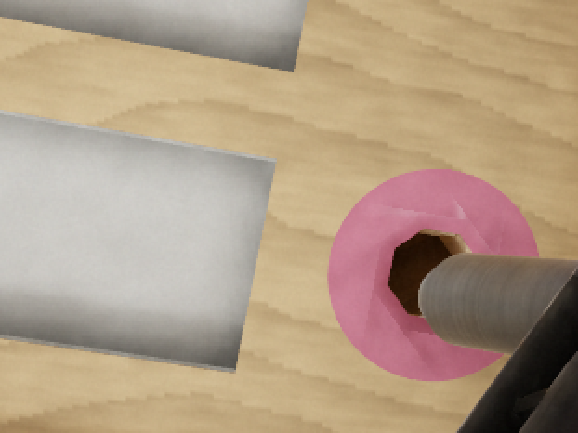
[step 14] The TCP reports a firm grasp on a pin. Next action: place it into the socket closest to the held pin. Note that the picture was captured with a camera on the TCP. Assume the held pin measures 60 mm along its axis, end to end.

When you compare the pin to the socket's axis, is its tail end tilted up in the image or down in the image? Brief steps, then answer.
Leading end at (443, 296)
10 mm back along its center line: (501, 303)
If it were straight, that would be at (453, 298)
The difference has a component of 5.5 px down in the image
At about 12.29 px/mm, that's 5.5 / 12.29 = 0.4 mm
Its tail end leans asin(0.4 / 10) = 2° that way, so its leading end points up in the image
=> down
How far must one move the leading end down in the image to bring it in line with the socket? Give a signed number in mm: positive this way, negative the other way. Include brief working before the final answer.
Leading end at (443, 296), socket at (435, 274)
Gap along the axis ≈ 22.9 mm
Pushed straight in, it lands at (425, 293)
Its miss has a component of 18.8 px down in the image
Scale that way ≈ 9.69 px/mm
Offset = 18.8 / 9.69 = 1.9 mm
=> -1.9
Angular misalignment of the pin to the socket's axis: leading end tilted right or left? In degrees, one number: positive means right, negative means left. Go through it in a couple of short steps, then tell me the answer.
Leading end at (443, 296)
10 mm back along its center line: (501, 303)
If it were straight, that would be at (453, 298)
The difference has a component of 49.6 px right
At about 12.22 px/mm, that's 49.6 / 12.22 = 4.1 mm
Its tail end leans asin(4.1 / 10) = 24° that way, so its leading end points left
=> -24
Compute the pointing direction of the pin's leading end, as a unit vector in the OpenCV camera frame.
[-0.59, 0.03, 0.81]
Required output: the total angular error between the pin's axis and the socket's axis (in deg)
24°
